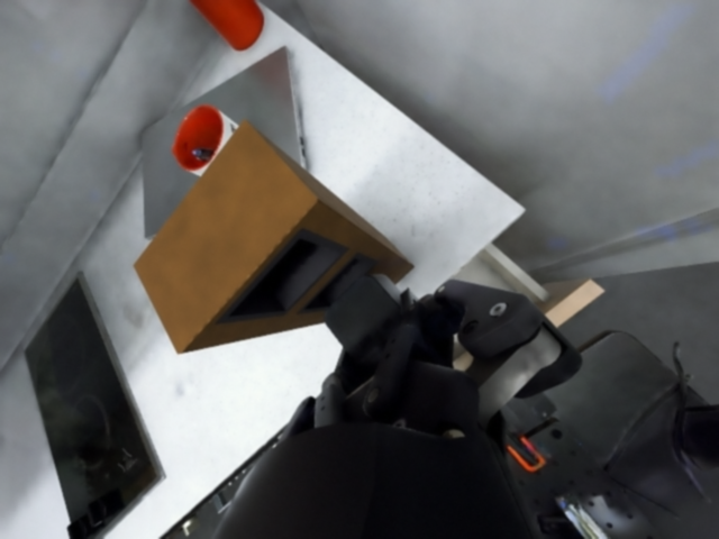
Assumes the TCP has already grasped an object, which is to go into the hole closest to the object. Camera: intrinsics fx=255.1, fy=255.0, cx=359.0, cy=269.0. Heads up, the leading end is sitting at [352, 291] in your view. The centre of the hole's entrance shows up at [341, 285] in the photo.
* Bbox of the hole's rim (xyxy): [303, 258, 373, 309]
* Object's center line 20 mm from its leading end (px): [369, 311]
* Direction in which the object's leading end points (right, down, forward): [-0.64, -0.74, 0.23]
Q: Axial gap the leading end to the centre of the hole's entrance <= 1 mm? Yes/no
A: No
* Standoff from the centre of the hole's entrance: 6.5 mm
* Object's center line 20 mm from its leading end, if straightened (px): [369, 311]
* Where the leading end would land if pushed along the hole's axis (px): [347, 284]
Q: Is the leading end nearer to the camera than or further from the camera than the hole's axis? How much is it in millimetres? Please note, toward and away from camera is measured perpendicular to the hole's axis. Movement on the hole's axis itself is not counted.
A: Hard to tell from this view: probably between 1.0 mm nearer and 11.0 mm further. I'd look again from closer, or from another side.
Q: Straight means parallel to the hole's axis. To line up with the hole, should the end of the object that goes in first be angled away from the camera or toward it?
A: away
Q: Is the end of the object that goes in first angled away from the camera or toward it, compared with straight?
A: toward
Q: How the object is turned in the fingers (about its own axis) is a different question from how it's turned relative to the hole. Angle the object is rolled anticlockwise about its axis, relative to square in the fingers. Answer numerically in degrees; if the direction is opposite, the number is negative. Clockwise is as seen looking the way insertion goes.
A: 0
